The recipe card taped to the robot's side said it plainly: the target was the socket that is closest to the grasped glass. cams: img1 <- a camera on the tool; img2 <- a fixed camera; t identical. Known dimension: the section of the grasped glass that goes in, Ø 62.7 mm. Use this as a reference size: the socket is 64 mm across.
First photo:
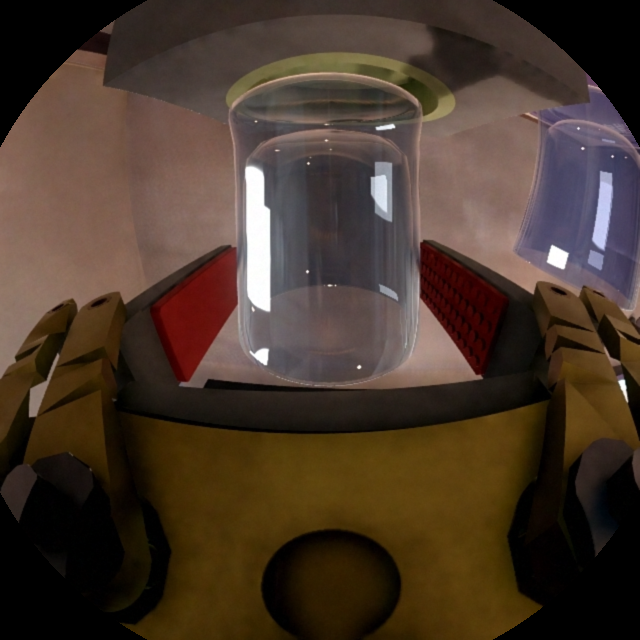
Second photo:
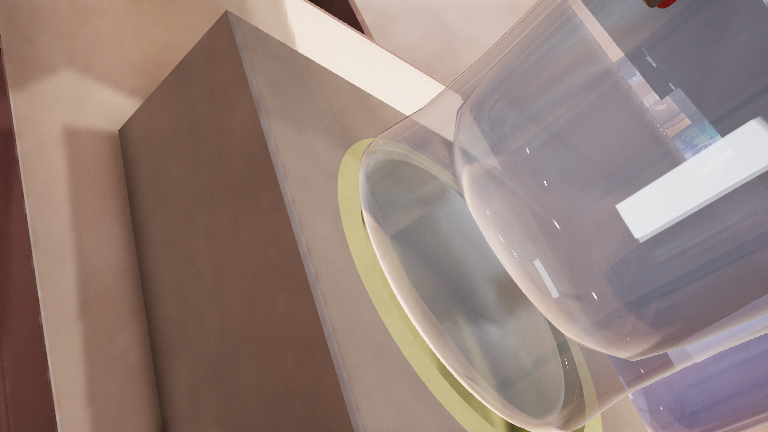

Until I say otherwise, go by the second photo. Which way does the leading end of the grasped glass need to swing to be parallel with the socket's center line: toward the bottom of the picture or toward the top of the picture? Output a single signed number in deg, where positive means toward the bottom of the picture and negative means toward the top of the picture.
+1
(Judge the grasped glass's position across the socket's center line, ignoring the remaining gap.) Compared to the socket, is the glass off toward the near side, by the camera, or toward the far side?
Toward the near side, 4.0 mm.
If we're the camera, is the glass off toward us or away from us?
toward us
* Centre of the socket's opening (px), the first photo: (340, 102)
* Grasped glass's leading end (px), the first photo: (325, 105)
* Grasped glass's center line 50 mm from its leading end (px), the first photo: (328, 241)
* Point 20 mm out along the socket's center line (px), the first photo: (340, 154)
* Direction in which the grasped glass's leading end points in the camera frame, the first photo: [-0.02, -0.85, -0.52]
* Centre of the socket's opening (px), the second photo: (480, 293)
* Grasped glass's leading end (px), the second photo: (471, 280)
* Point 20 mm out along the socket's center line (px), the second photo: (566, 235)
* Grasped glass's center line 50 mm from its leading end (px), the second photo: (718, 114)
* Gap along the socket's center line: 1.7 mm
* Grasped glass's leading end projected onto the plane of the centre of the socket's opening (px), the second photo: (464, 284)
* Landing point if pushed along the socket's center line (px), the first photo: (325, 101)
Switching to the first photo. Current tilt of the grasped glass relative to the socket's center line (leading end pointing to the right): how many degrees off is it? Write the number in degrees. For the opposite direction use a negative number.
-1
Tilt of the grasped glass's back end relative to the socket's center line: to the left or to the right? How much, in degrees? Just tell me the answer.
Right, 1 degree
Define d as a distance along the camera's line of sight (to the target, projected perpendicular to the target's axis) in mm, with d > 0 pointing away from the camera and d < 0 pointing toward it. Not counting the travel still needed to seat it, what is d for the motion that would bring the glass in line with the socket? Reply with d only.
0.9
